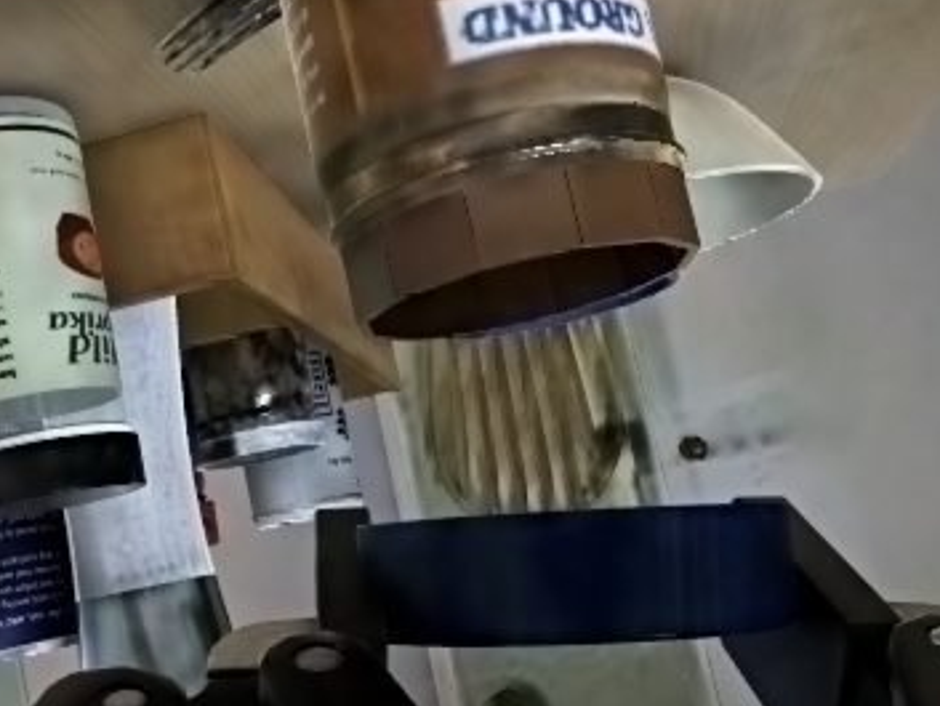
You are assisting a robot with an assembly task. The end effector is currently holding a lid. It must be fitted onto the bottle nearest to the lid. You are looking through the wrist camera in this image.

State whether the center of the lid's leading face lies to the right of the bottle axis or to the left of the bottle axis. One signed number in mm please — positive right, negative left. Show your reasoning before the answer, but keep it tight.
Leading end at (566, 516), bottle at (524, 297)
Gap along the axis ≈ 28.5 mm
Pushed straight on, it lands at (514, 289)
Its miss has a component of 8.6 px left
Scale that way ≈ 8.05 px/mm
Offset = 8.6 / 8.05 = 1.1 mm
Answer: -1.1

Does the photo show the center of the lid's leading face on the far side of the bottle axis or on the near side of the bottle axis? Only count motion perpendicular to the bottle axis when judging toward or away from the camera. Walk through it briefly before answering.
Leading end at (566, 516), bottle at (524, 297)
Gap along the axis ≈ 28.5 mm
Pushed straight on, it lands at (514, 289)
Its miss has a component of 10.3 px to the near side
Scale that way ≈ 1.37 px/mm
Offset = 10.3 / 1.37 = 7.5 mm
Answer: near side

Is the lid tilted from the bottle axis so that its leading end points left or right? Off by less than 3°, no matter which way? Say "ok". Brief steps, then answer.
Leading end at (566, 516)
10 mm back along its center line: (572, 600)
If it were straight, that would be at (585, 599)
The difference has a component of 12.8 px left
At about 8.5 px/mm, that's 12.8 / 8.5 = 1.5 mm
Its rear end leans asin(1.5 / 10) = 9° that way, so its leading end points right
Answer: right
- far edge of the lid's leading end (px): (567, 520)
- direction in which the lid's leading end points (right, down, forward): [-0.05, -0.99, 0.13]
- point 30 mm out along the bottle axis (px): (577, 526)
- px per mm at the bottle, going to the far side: 1.3
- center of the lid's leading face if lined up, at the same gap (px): (574, 514)
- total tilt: 9°
